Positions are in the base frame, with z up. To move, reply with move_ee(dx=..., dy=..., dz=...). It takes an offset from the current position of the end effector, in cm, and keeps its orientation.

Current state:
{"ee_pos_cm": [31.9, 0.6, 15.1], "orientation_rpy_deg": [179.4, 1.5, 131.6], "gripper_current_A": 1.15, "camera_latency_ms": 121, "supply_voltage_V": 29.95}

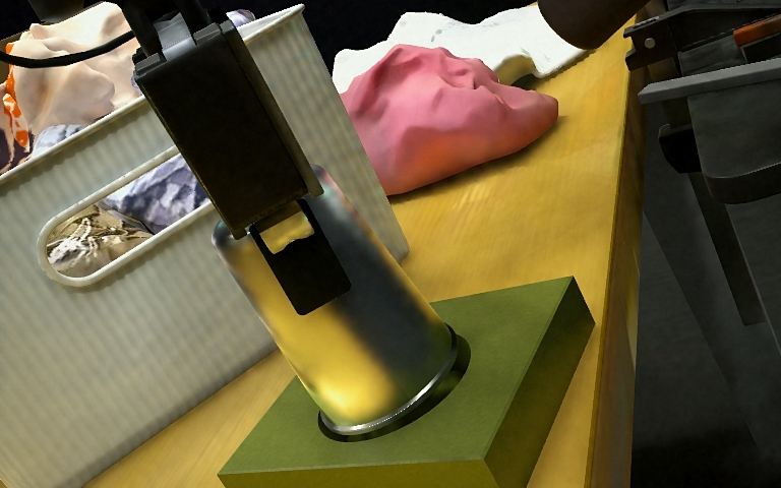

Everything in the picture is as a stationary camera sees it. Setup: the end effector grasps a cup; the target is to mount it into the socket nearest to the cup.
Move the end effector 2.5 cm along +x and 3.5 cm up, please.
move_ee(dx=2.5, dy=0.0, dz=3.5)
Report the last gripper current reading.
1.15 A
